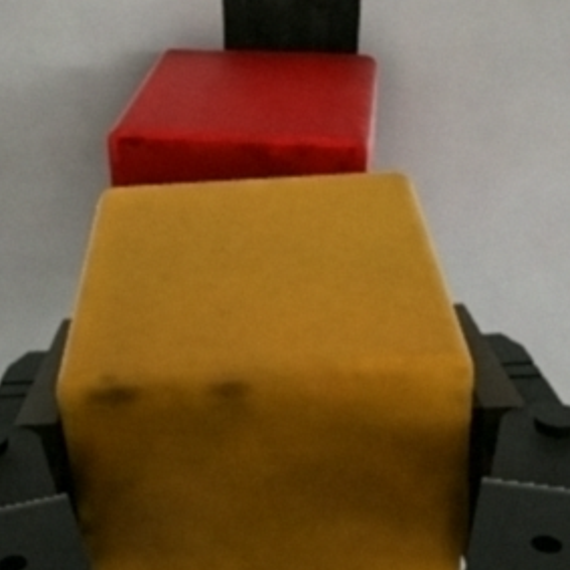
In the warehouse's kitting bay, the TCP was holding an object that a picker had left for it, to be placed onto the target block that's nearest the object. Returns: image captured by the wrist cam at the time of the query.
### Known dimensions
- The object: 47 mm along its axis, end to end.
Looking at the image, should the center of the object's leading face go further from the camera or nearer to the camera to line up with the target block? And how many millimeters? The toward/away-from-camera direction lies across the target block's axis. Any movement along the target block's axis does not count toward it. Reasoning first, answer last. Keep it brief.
Leading end at (261, 302), target block at (235, 257)
Gap along the axis ≈ 21.4 mm
Pushed straight on, it lands at (277, 235)
Its miss has a component of 32.1 px nearer to the camera
Scale that way ≈ 4.65 px/mm
Offset = 32.1 / 4.65 = 6.9 mm
So: 6.9 mm further
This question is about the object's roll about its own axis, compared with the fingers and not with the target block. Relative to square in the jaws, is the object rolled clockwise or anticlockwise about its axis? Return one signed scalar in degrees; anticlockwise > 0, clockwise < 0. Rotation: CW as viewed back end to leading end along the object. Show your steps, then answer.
Across its leading end, its midline runs from (118, 309) to (405, 294)
Square in the fingers, that would run from (117, 307) to (405, 296)
So it's rolled about 1° anticlockwise
So: 1
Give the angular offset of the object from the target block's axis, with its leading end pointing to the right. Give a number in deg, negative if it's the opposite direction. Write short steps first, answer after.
Leading end at (261, 302)
30 mm back along its center line: (267, 430)
If it were straight, that would be at (230, 425)
The difference has a component of 37.6 px to the right
At about 7.36 px/mm, that's 37.6 / 7.36 = 5.1 mm
Its back end leans asin(5.1 / 30) = 10° that way, so its leading end points to the left
So: -10
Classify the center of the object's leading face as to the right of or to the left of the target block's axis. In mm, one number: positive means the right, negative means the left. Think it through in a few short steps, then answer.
Leading end at (261, 302), target block at (235, 257)
Gap along the axis ≈ 21.4 mm
Pushed straight on, it lands at (277, 235)
Its miss has a component of 35.0 px to the right
Scale that way ≈ 5.48 px/mm
Offset = 35.0 / 5.48 = 6.4 mm
So: 6.4
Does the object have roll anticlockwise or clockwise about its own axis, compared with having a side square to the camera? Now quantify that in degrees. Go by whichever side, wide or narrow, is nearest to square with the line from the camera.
0°
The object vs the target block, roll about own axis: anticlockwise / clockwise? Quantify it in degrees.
2° anticlockwise
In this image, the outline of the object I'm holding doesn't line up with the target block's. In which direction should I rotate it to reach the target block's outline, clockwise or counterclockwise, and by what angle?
Clockwise, 2°.
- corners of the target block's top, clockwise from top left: (103, 135), (365, 147), (357, 369), (124, 350)
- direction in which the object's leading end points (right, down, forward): [-0.01, -0.47, 0.88]
